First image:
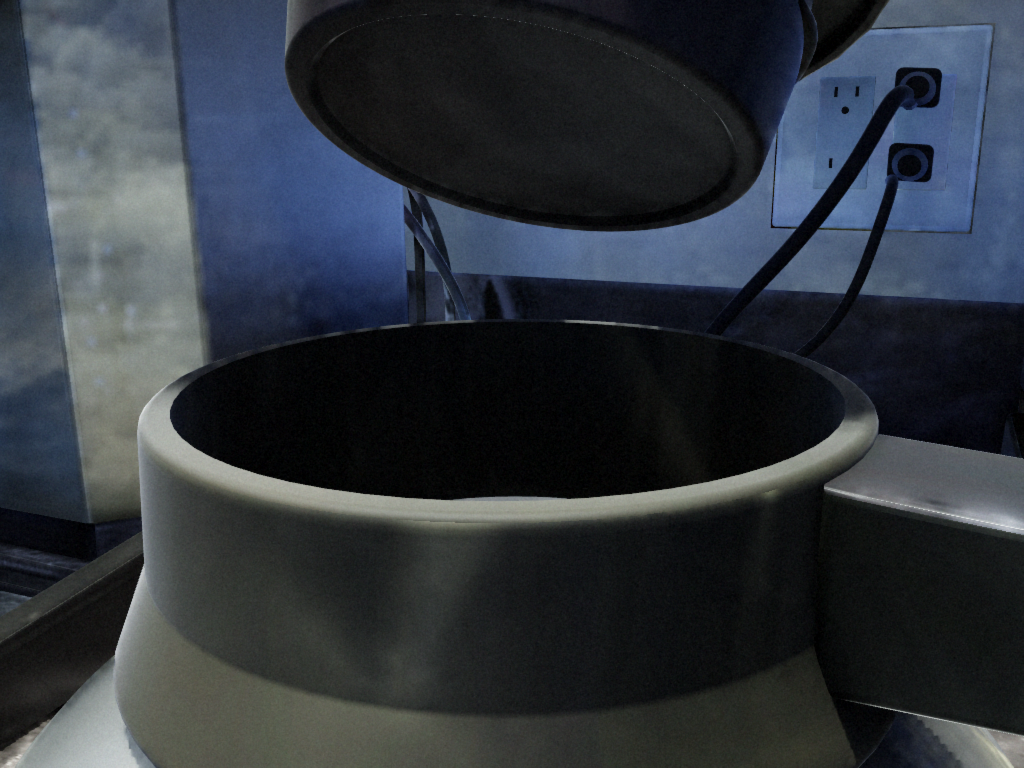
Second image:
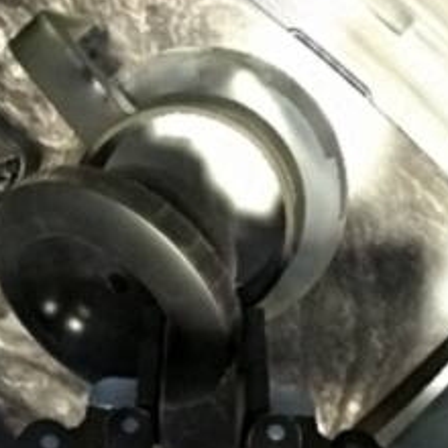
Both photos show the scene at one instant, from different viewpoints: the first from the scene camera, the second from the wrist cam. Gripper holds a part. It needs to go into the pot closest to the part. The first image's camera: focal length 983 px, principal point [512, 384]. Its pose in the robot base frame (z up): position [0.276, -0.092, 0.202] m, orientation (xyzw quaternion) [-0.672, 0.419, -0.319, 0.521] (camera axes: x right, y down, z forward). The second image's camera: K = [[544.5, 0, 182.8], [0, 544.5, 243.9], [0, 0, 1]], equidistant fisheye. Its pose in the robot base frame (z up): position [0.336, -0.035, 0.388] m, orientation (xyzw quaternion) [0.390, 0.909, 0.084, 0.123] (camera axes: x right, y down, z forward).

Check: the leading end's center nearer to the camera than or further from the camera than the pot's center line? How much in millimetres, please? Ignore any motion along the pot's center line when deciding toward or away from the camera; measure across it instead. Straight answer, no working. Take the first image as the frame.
further, 0.1 mm
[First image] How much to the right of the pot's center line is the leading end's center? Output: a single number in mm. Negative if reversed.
1.9
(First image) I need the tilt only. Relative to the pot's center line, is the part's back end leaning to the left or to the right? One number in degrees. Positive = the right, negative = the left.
12
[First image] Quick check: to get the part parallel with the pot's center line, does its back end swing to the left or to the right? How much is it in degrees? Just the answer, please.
left, 12°
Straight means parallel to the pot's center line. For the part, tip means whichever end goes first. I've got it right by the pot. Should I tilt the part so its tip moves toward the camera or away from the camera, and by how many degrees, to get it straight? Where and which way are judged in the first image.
Tip away from the camera, 26°
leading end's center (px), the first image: [520, 140]
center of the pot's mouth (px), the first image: [508, 383]
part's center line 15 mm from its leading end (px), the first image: [541, 41]
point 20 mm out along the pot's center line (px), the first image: [506, 243]
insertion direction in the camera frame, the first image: [0.01, 0.97, 0.25]
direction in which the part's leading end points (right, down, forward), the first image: [-0.20, 0.96, -0.19]
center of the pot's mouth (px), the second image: [176, 223]
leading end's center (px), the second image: [155, 241]
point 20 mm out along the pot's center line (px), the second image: [167, 234]
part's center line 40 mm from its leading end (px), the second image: [94, 310]
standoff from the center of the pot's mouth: 33.7 mm
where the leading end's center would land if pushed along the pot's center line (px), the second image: [172, 222]
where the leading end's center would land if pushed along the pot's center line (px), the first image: [521, 383]
